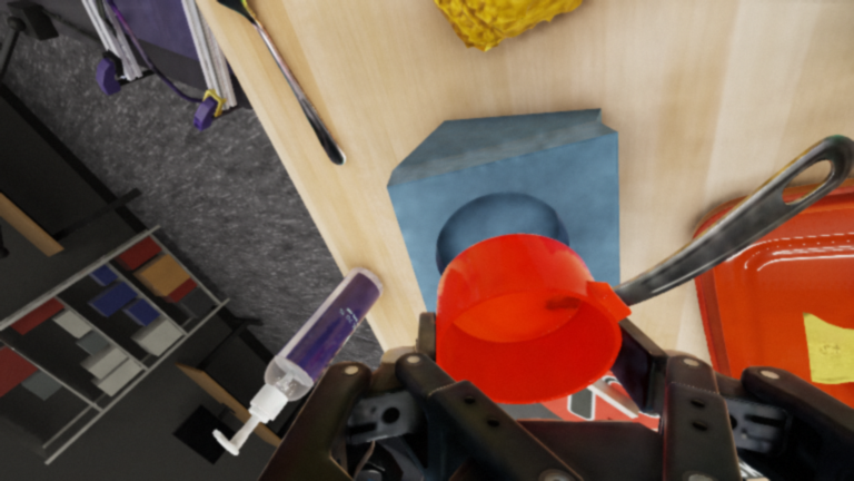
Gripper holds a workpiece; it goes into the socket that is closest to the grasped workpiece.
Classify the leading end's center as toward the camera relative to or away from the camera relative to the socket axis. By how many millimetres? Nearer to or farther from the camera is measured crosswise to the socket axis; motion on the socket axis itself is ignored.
toward, 1.0 mm
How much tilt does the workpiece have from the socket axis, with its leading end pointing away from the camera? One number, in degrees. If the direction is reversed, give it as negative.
-7
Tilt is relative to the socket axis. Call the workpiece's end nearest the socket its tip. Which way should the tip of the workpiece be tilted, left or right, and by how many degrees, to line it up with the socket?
Left, 3 degrees
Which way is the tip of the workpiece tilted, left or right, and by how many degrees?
Right, 3 degrees
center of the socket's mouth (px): [501, 254]
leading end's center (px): [511, 292]
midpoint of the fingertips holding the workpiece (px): [515, 326]
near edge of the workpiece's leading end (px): [494, 234]
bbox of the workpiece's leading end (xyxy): [438, 231, 588, 340]
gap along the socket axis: 36.9 mm
